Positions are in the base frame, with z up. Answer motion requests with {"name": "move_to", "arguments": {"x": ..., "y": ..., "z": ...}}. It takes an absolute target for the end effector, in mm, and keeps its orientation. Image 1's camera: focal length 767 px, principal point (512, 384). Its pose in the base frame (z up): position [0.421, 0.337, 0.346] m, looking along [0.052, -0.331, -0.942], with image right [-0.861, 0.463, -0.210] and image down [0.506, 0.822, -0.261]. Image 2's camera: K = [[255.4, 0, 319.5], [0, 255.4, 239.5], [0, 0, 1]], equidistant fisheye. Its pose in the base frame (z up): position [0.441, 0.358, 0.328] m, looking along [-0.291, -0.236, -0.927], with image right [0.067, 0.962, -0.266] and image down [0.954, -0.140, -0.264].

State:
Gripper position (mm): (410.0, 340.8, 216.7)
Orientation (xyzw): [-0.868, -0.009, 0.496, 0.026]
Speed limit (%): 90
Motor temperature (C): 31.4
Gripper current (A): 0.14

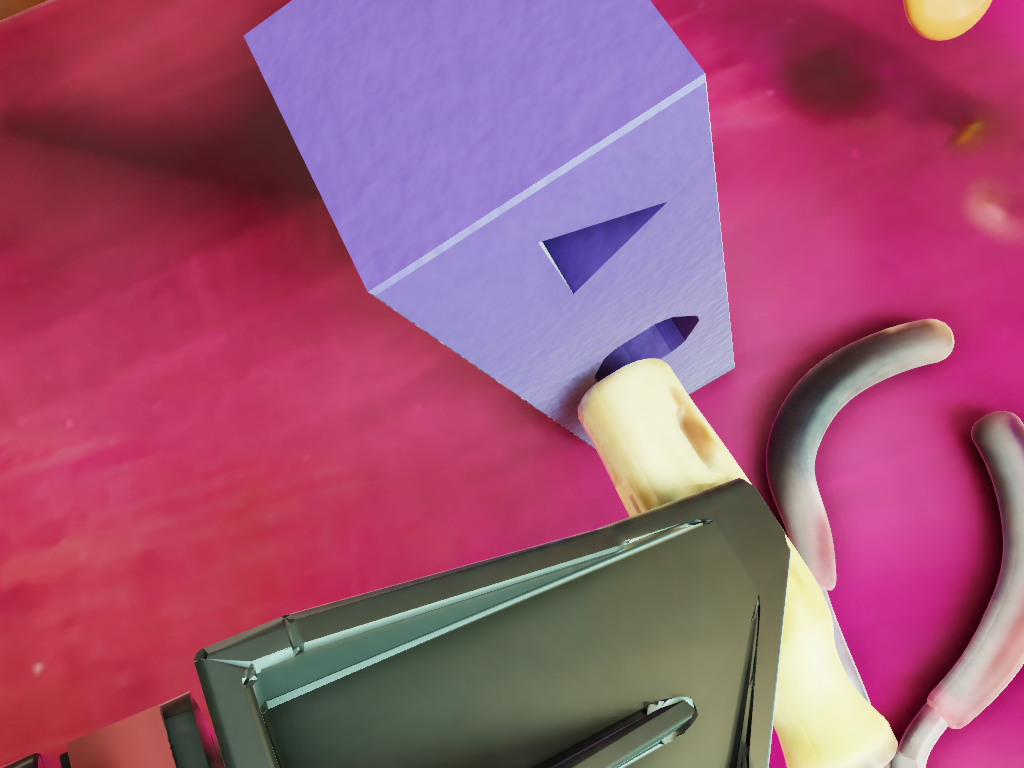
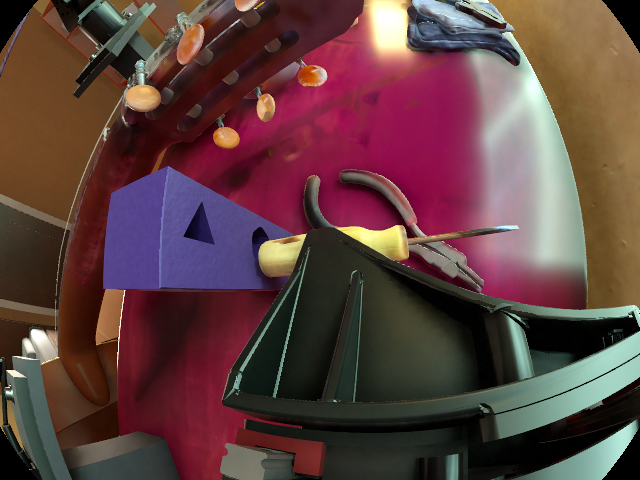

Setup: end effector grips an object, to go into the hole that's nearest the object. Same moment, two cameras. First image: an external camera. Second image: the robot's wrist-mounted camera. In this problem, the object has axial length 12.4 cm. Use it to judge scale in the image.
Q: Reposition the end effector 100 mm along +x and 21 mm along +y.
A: {"name": "move_to", "arguments": {"x": 510.0, "y": 361.8, "z": 216.7}}
